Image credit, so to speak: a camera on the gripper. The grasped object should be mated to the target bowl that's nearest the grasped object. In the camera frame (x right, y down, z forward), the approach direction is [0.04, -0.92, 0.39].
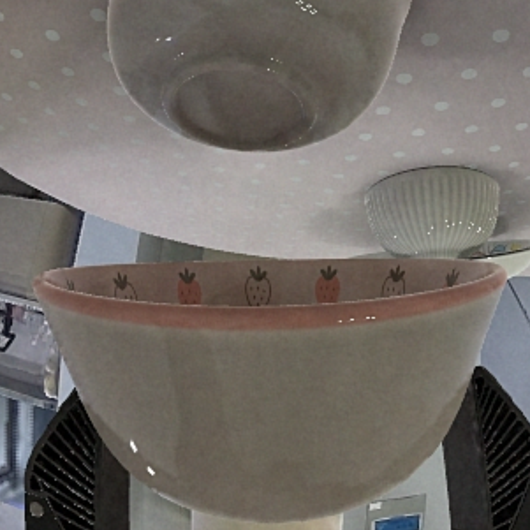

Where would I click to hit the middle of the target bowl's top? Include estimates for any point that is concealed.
x=237, y=114

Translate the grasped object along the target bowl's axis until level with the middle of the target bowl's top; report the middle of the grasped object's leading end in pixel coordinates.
x=281, y=124

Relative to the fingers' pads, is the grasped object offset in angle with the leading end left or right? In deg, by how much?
left, 1.8°

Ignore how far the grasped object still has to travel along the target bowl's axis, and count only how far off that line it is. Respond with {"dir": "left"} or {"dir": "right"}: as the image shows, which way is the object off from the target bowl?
{"dir": "right"}

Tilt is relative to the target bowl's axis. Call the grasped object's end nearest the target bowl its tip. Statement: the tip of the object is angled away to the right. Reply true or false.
false

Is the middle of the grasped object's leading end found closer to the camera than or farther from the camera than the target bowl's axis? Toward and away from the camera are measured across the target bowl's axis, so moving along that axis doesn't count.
farther

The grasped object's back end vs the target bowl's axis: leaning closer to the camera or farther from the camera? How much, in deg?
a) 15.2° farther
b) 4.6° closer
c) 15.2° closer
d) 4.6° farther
a

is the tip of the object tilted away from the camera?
no
